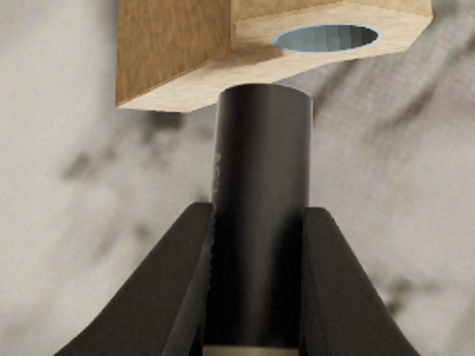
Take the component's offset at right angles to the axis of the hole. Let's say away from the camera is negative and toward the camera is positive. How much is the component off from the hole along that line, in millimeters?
-2 mm
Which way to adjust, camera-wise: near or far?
Near.
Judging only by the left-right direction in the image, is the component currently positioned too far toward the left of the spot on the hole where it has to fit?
Yes
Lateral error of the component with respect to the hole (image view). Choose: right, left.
Left
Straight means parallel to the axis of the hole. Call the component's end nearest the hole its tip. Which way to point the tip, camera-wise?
Toward the camera.
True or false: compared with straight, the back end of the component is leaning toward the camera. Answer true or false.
true
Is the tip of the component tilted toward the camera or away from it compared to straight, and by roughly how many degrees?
Away from the camera, 6°
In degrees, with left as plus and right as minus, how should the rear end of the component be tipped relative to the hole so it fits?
-5°
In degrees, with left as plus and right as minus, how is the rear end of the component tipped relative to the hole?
+5°
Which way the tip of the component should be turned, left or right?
It should be turned to the left.
